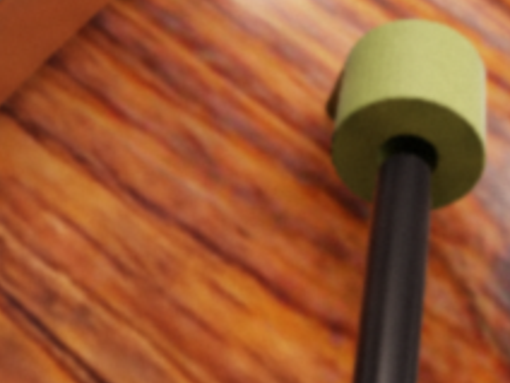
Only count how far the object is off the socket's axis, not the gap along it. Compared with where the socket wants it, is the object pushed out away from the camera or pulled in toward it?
Pulled in
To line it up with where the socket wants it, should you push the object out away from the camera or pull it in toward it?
Push out
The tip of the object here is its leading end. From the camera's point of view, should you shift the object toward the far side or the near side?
The far side
